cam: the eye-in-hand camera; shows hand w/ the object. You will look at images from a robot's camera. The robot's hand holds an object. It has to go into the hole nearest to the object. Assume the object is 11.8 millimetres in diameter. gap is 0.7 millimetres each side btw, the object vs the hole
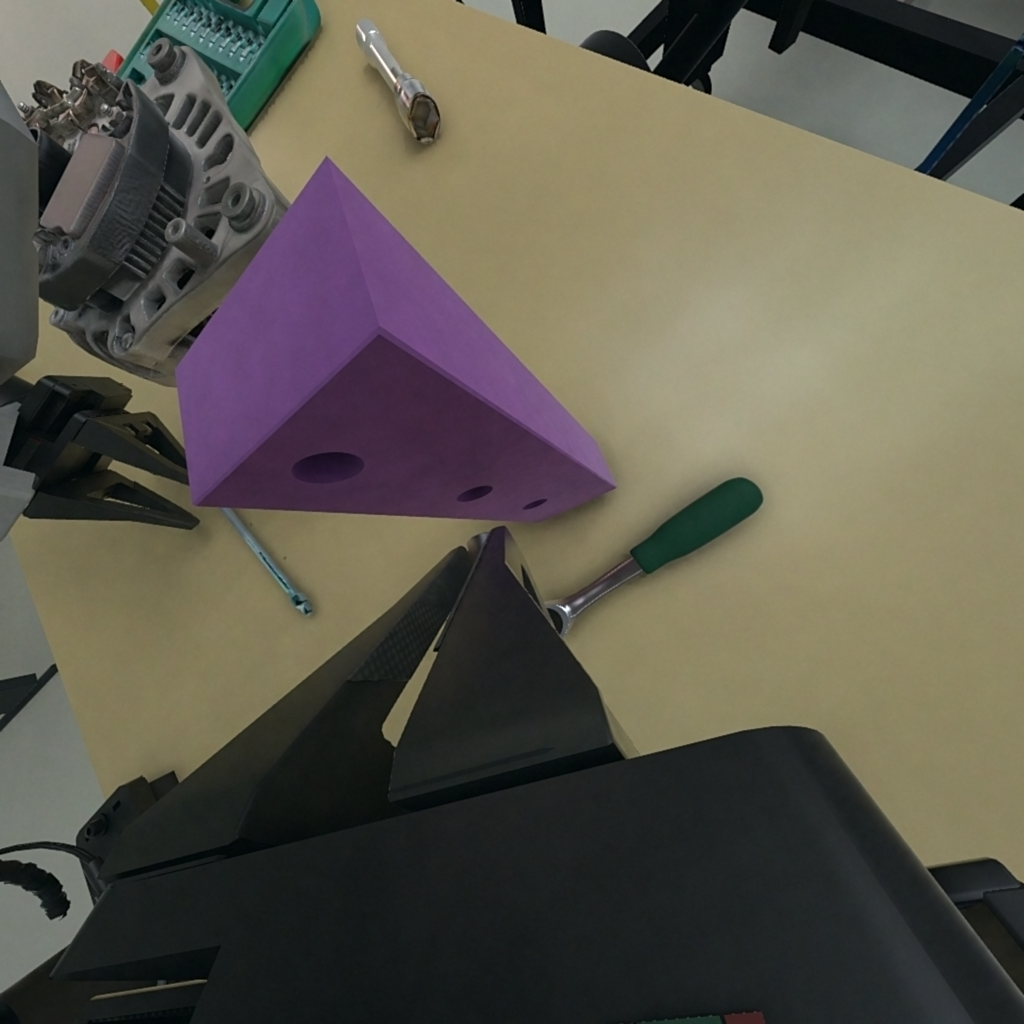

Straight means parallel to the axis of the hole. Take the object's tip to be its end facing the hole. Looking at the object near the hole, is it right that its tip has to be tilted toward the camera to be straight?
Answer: Yes

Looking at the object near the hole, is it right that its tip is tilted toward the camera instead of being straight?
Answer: No

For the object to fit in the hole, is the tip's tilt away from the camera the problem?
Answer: Yes

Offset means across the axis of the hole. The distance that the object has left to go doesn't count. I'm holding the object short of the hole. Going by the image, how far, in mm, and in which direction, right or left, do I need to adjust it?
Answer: 2.3 mm, right

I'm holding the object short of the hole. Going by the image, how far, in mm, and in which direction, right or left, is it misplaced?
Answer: 2.3 mm, left

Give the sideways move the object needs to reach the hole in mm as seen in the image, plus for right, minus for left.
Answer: +2.3 mm
